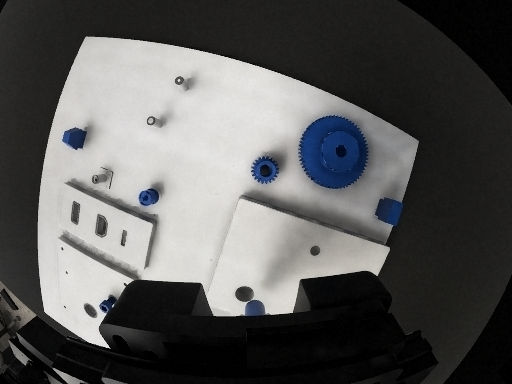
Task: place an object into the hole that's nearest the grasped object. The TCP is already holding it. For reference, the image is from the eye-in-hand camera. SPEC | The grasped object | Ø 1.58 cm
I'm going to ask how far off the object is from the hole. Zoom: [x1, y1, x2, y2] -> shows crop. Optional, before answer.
[190, 260, 290, 360]
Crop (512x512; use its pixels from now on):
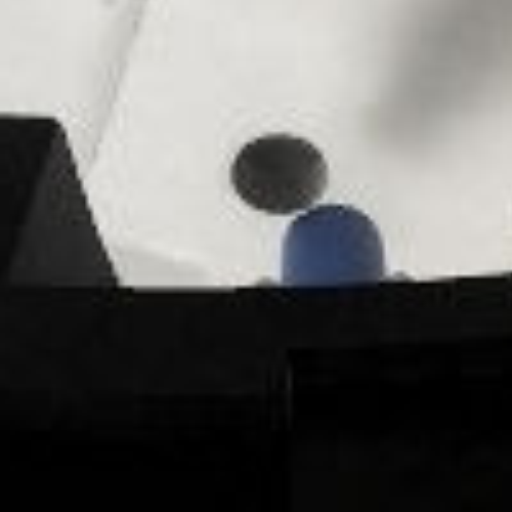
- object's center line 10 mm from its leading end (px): x=333, y=272
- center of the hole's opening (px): x=280, y=175
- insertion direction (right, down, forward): [-0.02, -0.12, 0.99]
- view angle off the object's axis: 22.4 degrees
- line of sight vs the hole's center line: 32.4 degrees
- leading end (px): x=332, y=248
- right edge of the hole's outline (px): x=329, y=175
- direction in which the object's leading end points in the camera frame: [-0.02, 0.12, 0.99]
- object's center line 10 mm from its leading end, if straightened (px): x=333, y=285
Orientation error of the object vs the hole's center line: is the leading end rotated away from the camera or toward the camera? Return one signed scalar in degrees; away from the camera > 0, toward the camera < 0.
+13.5
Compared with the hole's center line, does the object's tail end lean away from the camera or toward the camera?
toward
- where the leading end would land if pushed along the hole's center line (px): x=329, y=175
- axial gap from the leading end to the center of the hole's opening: 22.2 mm
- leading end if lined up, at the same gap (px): x=277, y=248
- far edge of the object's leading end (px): x=332, y=292
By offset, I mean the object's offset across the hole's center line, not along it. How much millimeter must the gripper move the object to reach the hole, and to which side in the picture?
8.6 mm to the left
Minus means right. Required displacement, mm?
8.6 mm
